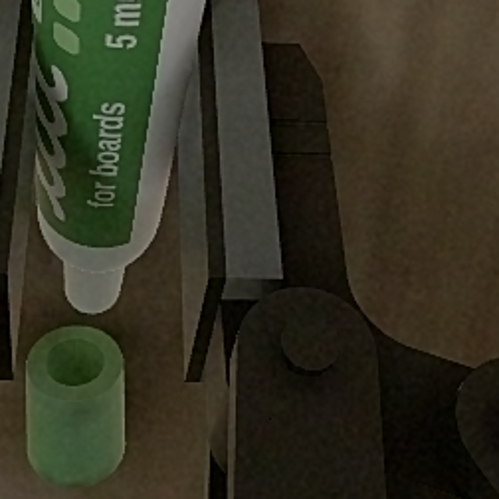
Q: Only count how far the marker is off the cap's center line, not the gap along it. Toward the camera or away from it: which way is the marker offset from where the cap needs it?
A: Toward
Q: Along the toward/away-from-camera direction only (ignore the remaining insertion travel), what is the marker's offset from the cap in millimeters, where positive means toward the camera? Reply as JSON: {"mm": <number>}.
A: {"mm": 3.5}
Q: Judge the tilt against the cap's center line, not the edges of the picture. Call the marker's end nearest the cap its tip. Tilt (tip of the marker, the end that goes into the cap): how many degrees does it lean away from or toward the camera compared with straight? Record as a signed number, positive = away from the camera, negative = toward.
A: 16°
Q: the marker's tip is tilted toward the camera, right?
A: no
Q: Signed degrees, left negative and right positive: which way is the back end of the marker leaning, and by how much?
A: +2°
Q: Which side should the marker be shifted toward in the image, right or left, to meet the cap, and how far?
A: Left, 1.7 mm
